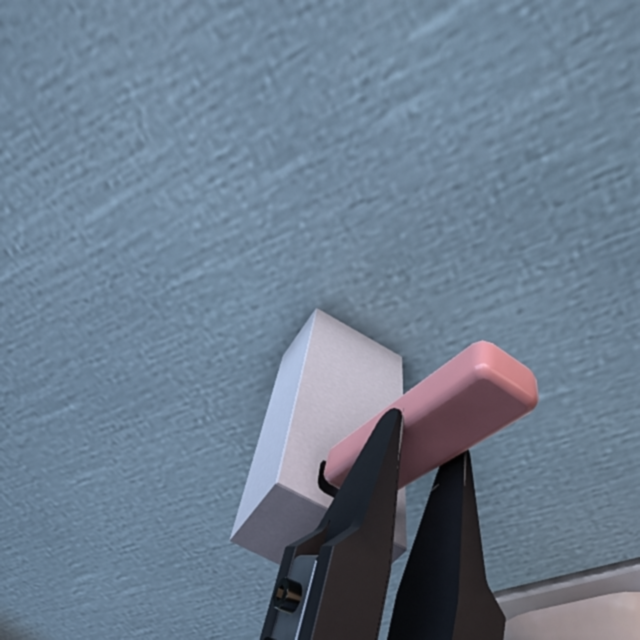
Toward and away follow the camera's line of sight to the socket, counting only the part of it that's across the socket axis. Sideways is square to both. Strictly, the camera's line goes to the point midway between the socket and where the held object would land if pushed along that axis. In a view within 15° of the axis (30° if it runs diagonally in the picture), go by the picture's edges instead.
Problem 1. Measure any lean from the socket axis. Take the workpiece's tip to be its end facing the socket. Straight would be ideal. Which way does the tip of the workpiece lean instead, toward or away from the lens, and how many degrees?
Away from the lens, 9°
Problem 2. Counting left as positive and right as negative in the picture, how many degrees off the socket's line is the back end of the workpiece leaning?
-10°
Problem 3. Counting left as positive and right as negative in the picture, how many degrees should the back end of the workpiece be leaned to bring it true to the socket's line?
10°
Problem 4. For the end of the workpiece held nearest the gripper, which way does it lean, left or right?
right
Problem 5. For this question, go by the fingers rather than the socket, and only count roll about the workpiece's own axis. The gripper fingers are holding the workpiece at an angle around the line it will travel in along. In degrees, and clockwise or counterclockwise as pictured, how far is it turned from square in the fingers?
5 degrees, clockwise
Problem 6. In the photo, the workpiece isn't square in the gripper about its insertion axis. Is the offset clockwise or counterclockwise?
Clockwise
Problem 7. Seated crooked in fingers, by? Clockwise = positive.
+5°
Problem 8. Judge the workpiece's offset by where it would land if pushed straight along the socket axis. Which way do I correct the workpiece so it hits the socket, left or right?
right
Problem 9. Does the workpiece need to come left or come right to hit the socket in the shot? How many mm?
Right, 2 mm
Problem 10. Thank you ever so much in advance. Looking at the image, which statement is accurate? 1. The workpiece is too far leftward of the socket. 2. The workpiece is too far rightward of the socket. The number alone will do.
1
